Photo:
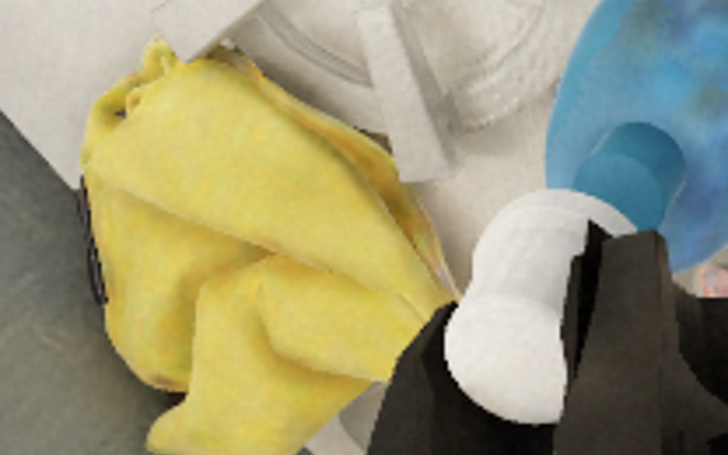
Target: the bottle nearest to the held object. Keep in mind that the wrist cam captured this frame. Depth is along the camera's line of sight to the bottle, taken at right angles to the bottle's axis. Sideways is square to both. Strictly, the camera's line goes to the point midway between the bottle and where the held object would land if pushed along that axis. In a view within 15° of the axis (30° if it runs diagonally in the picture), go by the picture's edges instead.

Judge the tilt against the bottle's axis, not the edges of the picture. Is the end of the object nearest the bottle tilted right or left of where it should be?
left
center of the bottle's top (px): x=617, y=199
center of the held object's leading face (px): x=569, y=267
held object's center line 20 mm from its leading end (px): x=525, y=349
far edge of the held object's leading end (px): x=529, y=324
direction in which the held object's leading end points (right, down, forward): [0.29, -0.53, 0.80]
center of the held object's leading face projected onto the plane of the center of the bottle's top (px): x=615, y=202
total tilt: 4°
